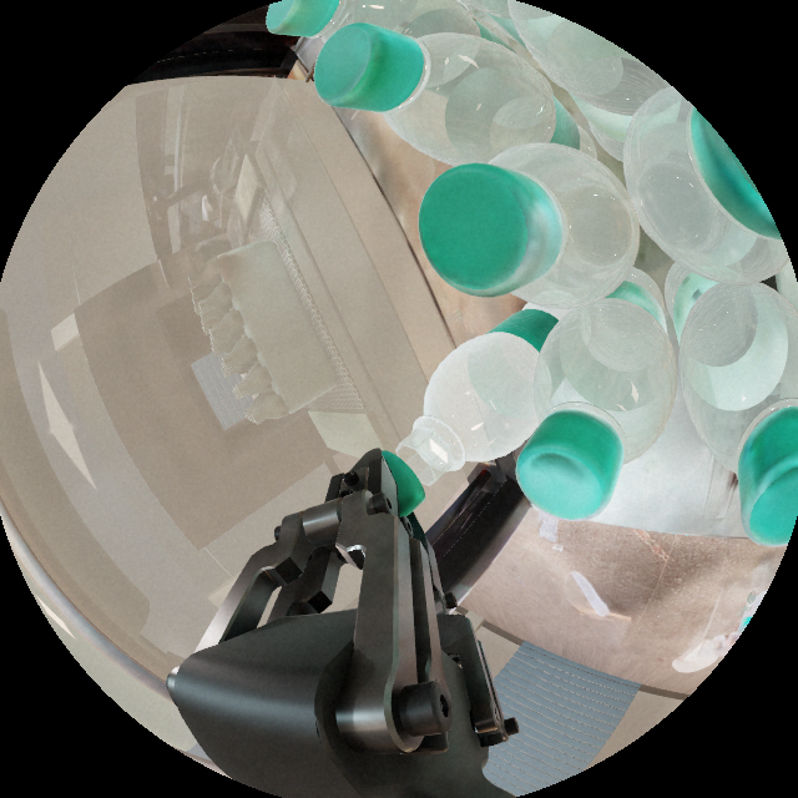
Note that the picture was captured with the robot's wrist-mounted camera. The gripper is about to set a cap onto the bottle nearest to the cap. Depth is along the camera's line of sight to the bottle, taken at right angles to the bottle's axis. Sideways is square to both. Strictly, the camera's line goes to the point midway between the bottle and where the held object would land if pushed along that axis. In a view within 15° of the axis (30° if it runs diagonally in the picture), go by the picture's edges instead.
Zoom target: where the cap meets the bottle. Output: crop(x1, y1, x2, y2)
crop(350, 390, 480, 520)
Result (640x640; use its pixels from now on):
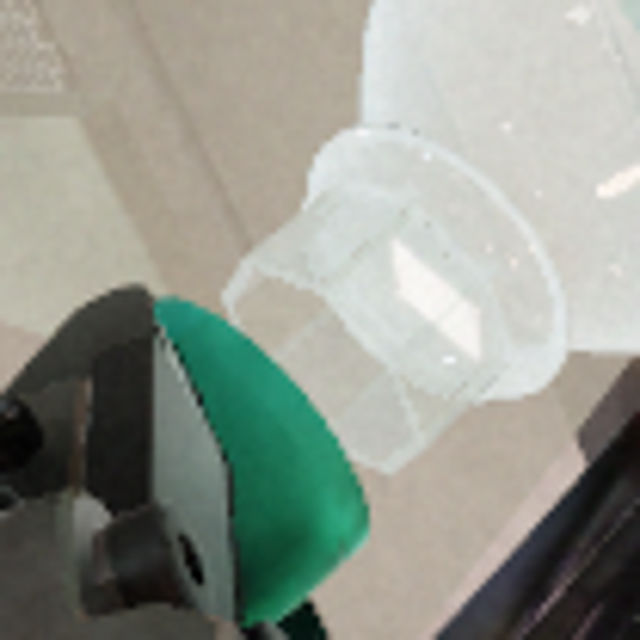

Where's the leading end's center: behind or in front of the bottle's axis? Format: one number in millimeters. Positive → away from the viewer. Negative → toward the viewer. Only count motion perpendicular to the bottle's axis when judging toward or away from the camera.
7

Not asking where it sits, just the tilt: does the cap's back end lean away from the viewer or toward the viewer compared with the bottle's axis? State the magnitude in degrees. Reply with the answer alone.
Away, 2 degrees
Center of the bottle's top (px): [319, 369]
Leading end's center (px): [254, 425]
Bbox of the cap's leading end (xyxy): [146, 293, 372, 548]
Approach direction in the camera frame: [0.70, -0.49, 0.52]
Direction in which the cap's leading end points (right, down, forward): [0.72, -0.49, 0.49]
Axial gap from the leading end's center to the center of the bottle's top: 5 mm
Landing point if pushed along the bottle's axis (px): [294, 390]
